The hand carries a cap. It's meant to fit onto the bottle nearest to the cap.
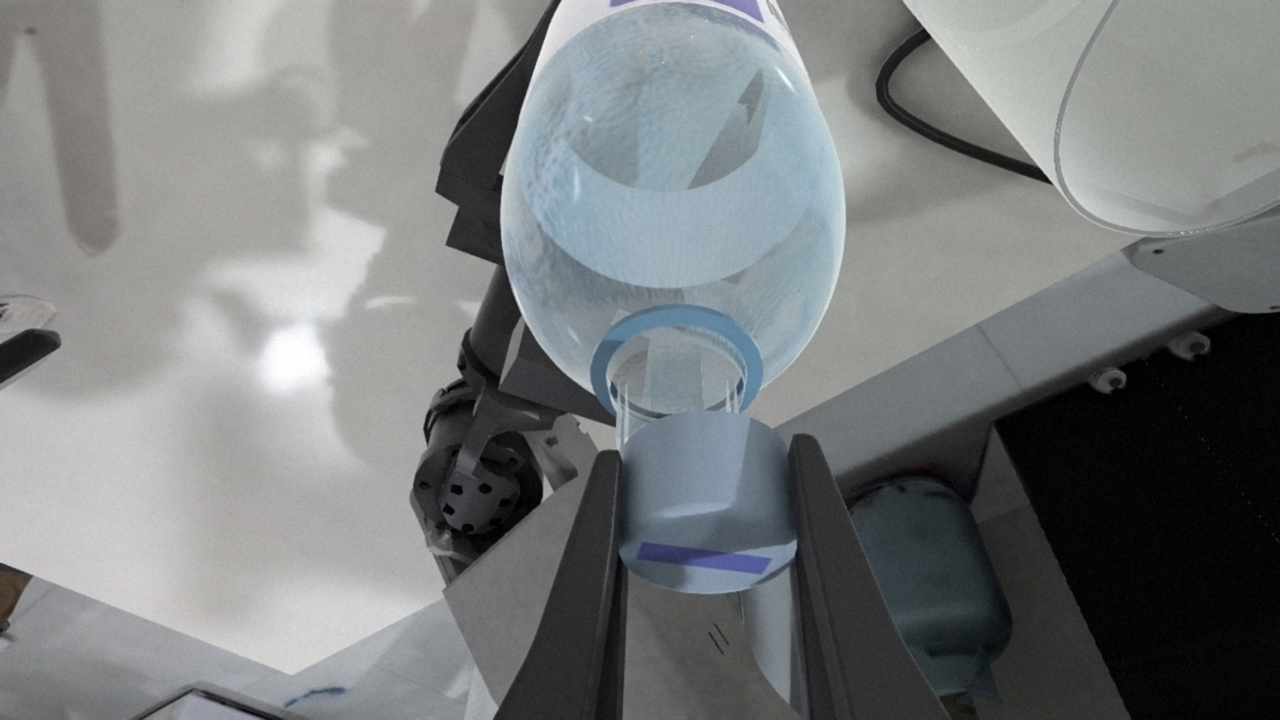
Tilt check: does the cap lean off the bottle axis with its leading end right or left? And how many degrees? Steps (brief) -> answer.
Leading end at (703, 463)
10 mm back along its center line: (705, 514)
If it were straight, that would be at (707, 511)
The difference has a component of 1.4 px left
At about 6.26 px/mm, that's 1.4 / 6.26 = 0.2 mm
Its back end leans asin(0.2 / 10) = 1° that way, so its leading end points right
Answer: Right, 1°
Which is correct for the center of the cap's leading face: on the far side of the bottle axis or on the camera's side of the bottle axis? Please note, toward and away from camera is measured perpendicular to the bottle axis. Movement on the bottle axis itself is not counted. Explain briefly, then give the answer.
Leading end at (703, 463), bottle at (678, 452)
Gap along the axis ≈ 2.0 mm
Pushed straight on, it lands at (703, 454)
Its miss has a component of 2.5 px away from the camera
Scale that way ≈ 3.79 px/mm
Offset = 2.5 / 3.79 = 0.7 mm
Answer: Far side
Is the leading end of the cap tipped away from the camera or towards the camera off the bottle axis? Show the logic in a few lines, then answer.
Leading end at (703, 463)
10 mm back along its center line: (705, 514)
If it were straight, that would be at (707, 511)
The difference has a component of 3.0 px away from the camera
At about 3.72 px/mm, that's 3.0 / 3.72 = 0.8 mm
Its back end leans asin(0.8 / 10) = 5° that way, so its leading end points towards the camera
Answer: Towards
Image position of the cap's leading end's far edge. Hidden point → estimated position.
(705, 507)
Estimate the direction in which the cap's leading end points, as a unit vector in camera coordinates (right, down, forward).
[0.03, -0.73, 0.68]
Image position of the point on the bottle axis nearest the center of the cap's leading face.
(679, 461)
